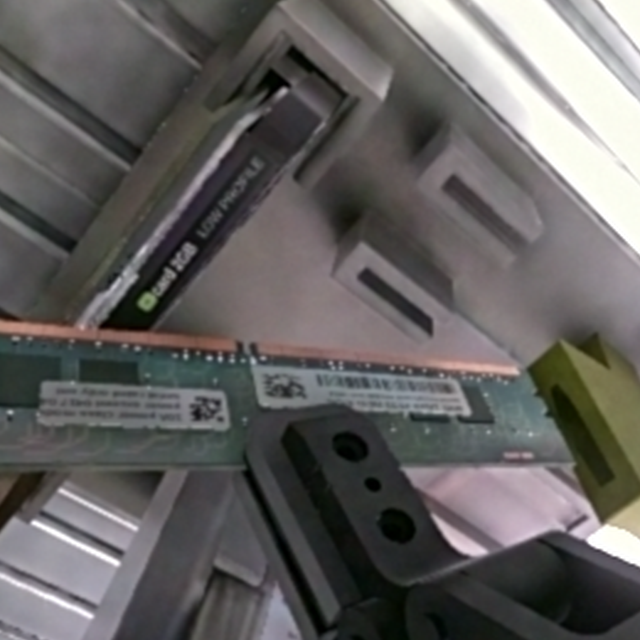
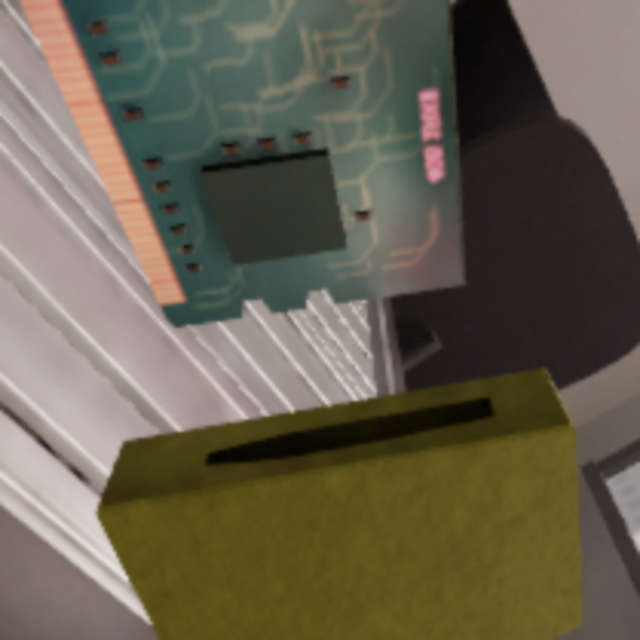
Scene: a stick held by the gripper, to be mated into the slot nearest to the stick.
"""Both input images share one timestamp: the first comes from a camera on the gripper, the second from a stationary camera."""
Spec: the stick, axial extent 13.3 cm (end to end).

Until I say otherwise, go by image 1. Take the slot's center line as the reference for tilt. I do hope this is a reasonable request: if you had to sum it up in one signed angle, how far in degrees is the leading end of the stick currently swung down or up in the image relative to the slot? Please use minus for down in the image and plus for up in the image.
+17.2°
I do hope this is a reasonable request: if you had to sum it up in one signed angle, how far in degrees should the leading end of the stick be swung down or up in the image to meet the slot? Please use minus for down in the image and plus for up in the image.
-17.2°
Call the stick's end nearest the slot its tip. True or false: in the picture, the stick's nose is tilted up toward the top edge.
True
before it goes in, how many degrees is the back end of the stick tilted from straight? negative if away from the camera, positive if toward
-9.1°
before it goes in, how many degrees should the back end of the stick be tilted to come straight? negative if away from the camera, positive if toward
+9.1°
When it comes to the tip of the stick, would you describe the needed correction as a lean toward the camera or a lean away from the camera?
Away
